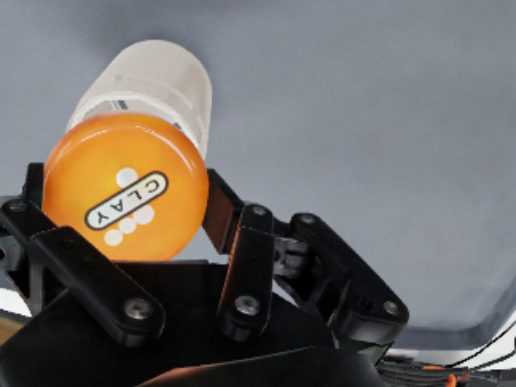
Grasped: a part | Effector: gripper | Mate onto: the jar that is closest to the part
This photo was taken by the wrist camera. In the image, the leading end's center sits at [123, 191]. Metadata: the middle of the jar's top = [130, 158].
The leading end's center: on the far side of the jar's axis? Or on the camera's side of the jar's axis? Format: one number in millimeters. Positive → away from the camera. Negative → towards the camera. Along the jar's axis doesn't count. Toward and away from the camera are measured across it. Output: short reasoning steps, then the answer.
Leading end at [123, 191], jar at [130, 158]
Gap along the axis ≈ 18.9 mm
Pushed straight on, it lands at [133, 167]
Its miss has a component of 7.8 px away from the camera
Scale that way ≈ 1.72 px/mm
Offset = 7.8 / 1.72 = 4.5 mm
Answer: 4.5

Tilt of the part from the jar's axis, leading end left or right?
Left

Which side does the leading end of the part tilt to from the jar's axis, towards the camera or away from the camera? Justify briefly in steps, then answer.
Leading end at [123, 191]
10 mm back along its center line: [127, 199]
If it were straight, that would be at [117, 205]
The difference has a component of 7.1 px towards the camera
At about 1.81 px/mm, that's 7.1 / 1.81 = 3.9 mm
Its back end leans asin(3.9 / 10) = 23° that way, so its leading end points away from the camera
Answer: Away

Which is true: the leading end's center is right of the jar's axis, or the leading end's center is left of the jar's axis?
Right

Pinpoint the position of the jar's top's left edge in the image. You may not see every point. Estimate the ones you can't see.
[67, 131]

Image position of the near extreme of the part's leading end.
[145, 111]

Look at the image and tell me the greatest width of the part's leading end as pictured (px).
162 px

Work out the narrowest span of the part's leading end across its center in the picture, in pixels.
149 px

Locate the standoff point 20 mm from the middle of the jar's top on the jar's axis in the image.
[119, 182]
